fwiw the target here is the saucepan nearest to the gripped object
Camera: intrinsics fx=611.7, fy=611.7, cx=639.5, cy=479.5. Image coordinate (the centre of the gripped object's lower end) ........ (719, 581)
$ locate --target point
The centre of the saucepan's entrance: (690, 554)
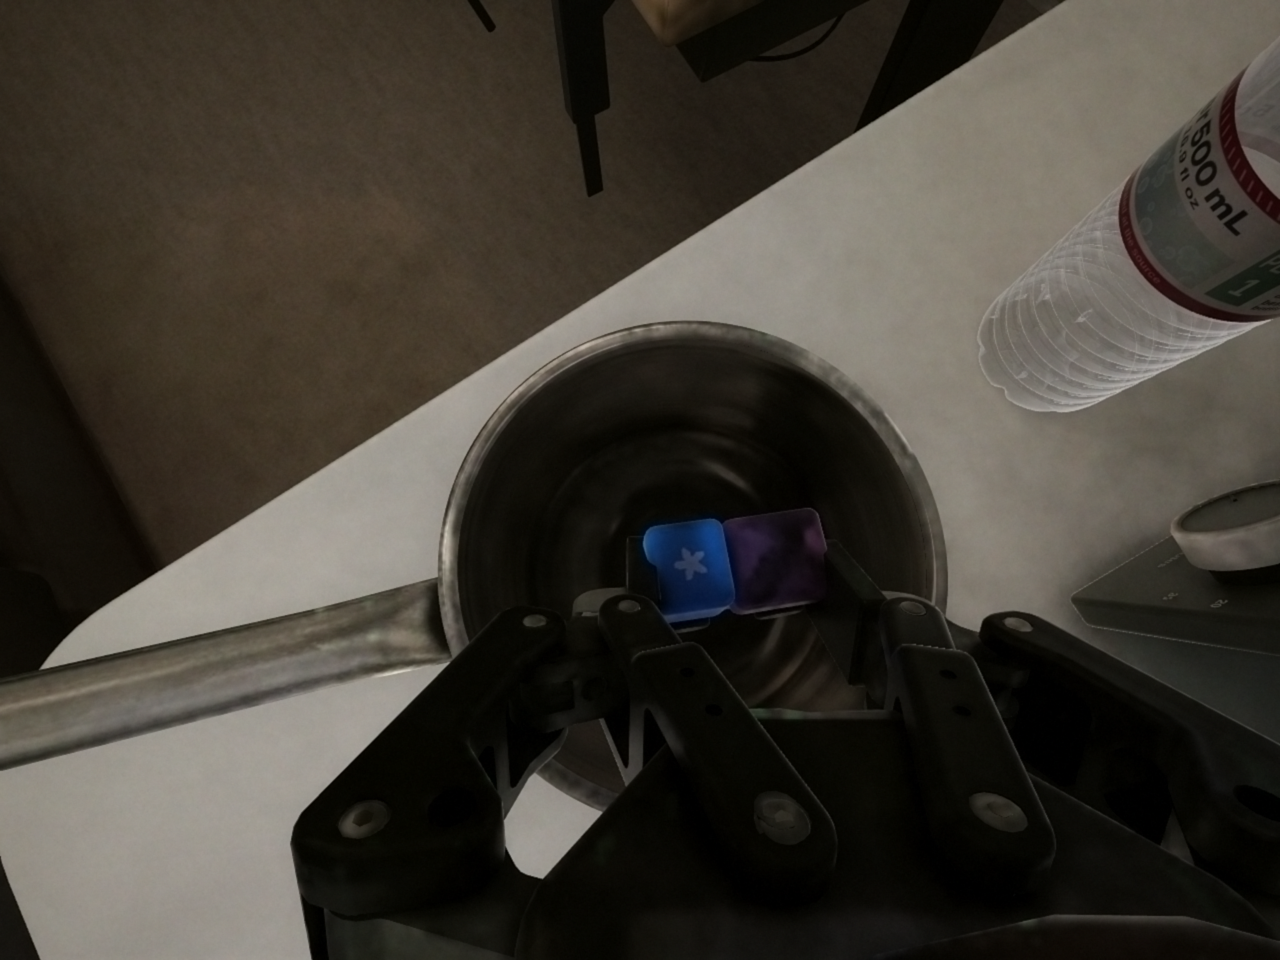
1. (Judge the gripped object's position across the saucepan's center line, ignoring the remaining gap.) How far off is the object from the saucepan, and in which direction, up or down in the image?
8.4 mm down
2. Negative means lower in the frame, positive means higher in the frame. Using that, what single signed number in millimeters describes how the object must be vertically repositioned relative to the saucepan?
+8.4 mm
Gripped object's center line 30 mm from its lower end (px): (739, 557)
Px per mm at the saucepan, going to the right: 3.3
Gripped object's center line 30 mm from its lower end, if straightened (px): (732, 576)
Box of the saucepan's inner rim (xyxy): [452, 332, 931, 813]
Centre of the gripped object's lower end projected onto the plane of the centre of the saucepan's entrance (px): (718, 581)
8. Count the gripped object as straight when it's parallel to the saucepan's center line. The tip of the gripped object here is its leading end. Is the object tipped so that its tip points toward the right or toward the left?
Its tip points toward the left.
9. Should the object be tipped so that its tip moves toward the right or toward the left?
Its tip should move toward the right.
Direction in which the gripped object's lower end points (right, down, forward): [-0.05, 0.35, 0.93]
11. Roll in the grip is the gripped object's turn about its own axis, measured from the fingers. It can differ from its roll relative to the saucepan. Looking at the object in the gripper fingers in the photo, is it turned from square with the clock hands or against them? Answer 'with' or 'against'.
against
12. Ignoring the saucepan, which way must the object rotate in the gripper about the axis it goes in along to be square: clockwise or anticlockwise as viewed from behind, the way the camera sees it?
clockwise
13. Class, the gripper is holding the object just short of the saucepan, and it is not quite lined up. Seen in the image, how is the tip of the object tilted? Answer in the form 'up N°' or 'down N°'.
down 9°
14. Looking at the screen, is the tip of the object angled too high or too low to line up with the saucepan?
Too low
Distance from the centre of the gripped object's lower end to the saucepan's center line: 0.0117 m
